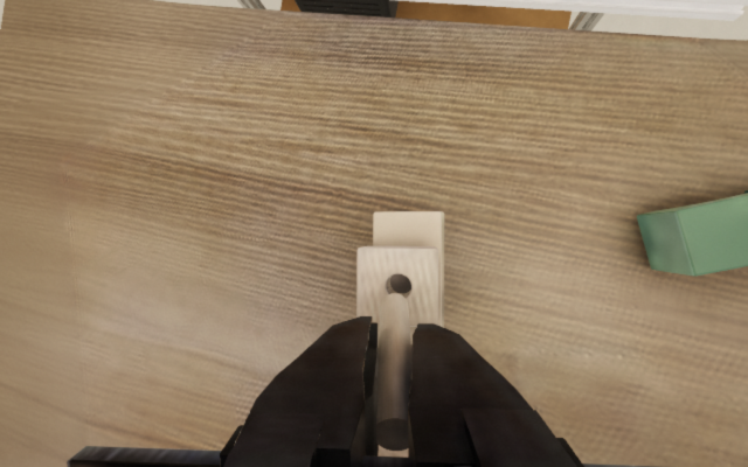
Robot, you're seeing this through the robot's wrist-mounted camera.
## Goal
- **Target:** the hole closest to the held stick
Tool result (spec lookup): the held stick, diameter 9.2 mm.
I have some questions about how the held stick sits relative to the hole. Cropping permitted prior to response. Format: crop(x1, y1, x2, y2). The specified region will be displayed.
crop(320, 200, 470, 350)
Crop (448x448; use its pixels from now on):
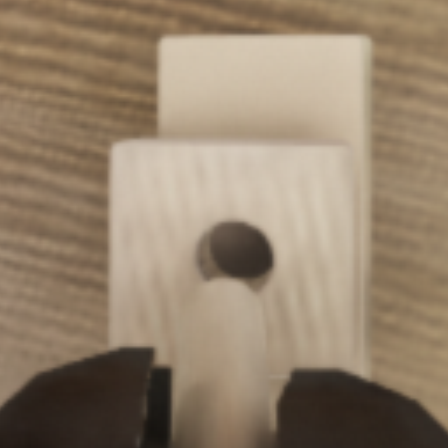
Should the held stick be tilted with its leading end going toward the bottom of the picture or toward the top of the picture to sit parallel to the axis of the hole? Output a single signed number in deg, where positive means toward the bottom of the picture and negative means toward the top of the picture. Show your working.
Leading end at (222, 312)
20 mm back along its center line: (223, 429)
If it were straight, that would be at (198, 357)
The difference has a component of 74.8 px toward the bottom of the picture
At about 10.65 px/mm, that's 74.8 / 10.65 = 7.0 mm
Its rear end leans asin(7.0 / 20) = 20° that way, so its leading end points toward the top of the picture
So: 20
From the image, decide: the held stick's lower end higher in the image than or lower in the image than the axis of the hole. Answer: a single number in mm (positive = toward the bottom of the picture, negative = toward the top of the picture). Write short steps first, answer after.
Leading end at (222, 312), hole at (233, 259)
Gap along the axis ≈ 9.8 mm
Pushed straight in, it lands at (231, 295)
Its miss has a component of 36.0 px toward the bottom of the picture
Scale that way ≈ 8.08 px/mm
Offset = 36.0 / 8.08 = 4.5 mm
So: 4.5
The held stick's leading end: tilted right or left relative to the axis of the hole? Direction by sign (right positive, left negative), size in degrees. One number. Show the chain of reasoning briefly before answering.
Leading end at (222, 312)
20 mm back along its center line: (223, 429)
If it were straight, that would be at (198, 357)
The difference has a component of 23.2 px right
At about 10.67 px/mm, that's 23.2 / 10.67 = 2.2 mm
Its rear end leans asin(2.2 / 20) = 6° that way, so its leading end points left
So: -6
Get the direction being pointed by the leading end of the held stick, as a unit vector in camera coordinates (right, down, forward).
[0.06, -0.35, 0.94]
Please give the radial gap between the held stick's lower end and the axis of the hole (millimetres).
4.5
